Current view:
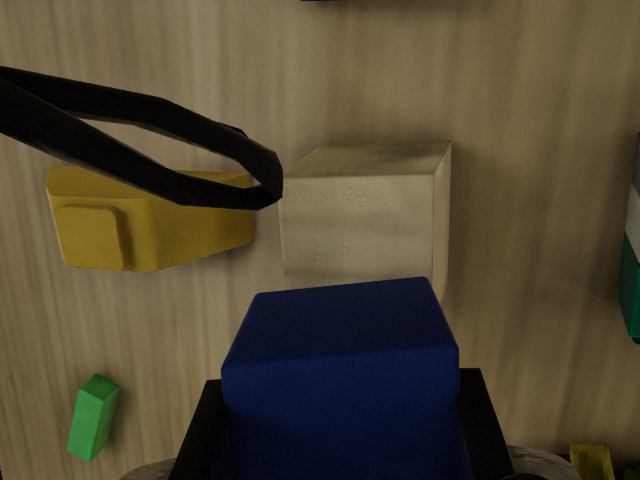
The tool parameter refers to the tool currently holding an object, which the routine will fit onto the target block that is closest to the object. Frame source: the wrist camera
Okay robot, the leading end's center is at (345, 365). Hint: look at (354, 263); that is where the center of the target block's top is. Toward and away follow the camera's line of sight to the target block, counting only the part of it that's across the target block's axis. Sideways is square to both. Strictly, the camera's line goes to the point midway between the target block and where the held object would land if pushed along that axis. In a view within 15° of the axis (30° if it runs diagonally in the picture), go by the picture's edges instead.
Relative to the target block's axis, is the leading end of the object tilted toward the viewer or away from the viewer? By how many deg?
Away, 13°
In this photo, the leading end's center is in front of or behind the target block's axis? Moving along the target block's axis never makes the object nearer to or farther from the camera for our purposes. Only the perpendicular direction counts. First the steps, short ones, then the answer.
Leading end at (345, 365), target block at (354, 263)
Gap along the axis ≈ 36.8 mm
Pushed straight on, it lands at (370, 307)
Its miss has a component of 32.6 px away from the viewer
Scale that way ≈ 2.51 px/mm
Offset = 32.6 / 2.51 = 13.0 mm
=> Behind
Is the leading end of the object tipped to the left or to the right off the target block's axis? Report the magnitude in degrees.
Left, 8°
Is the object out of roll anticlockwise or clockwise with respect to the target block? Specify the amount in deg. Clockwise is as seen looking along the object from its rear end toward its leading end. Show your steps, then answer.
Across its leading end, its midline runs from (262, 369) to (431, 362)
Matched to the target block, that would run from (261, 365) to (431, 365)
So it's rolled about 3° anticlockwise
=> Anticlockwise, 3°
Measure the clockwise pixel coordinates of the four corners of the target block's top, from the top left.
(273, 170), (435, 175), (431, 352), (287, 337)
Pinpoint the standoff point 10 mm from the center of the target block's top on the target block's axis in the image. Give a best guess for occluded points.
(347, 275)
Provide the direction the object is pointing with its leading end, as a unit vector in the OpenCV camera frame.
[0.06, -0.24, 0.97]
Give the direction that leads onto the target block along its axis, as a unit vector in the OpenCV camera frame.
[0.28, -0.37, 0.89]
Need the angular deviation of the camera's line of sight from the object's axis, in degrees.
25°
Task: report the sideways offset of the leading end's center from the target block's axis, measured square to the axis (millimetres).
17.6 mm
